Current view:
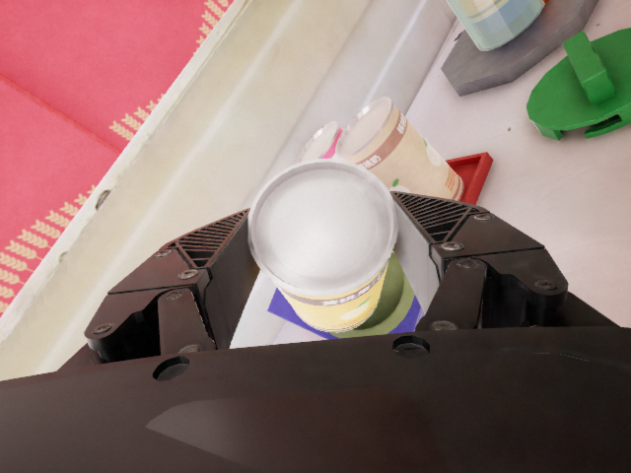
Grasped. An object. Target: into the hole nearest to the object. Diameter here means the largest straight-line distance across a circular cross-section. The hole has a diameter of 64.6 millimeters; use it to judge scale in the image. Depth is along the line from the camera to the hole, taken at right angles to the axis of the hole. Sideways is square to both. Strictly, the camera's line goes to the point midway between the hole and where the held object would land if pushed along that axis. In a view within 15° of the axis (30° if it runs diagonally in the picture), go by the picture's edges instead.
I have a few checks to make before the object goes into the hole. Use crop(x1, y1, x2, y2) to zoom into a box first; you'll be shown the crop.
crop(170, 160, 460, 450)
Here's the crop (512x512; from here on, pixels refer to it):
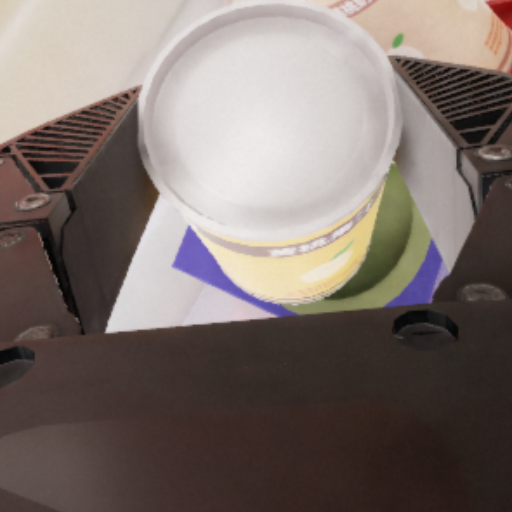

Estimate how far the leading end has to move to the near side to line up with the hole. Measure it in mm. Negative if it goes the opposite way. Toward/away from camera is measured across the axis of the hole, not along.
5.2

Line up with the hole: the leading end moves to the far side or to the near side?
Near side

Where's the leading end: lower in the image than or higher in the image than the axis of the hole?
Lower

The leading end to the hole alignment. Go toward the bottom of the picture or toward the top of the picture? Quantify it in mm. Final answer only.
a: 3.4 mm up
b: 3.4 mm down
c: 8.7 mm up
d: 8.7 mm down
c

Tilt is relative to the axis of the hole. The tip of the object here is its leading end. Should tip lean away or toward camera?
toward

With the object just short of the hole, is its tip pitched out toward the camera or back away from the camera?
Back away from the camera

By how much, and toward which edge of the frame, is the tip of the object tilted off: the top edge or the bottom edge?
14° toward the bottom edge

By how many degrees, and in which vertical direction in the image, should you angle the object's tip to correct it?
14° up

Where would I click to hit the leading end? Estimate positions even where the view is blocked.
(289, 220)

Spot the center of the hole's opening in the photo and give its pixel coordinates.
(330, 215)

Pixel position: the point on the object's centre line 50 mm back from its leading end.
(279, 172)

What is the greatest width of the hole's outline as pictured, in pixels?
164 px

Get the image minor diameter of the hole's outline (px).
153 px

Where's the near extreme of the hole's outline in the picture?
(404, 252)

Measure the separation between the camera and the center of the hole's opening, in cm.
24.0 cm

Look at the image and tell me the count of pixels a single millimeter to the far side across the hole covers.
2.4

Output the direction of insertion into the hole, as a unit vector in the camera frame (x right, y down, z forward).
[0.45, 0.31, 0.84]

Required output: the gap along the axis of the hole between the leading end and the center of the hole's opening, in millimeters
19.8 mm

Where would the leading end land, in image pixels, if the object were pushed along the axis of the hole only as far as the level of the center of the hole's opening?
(309, 229)
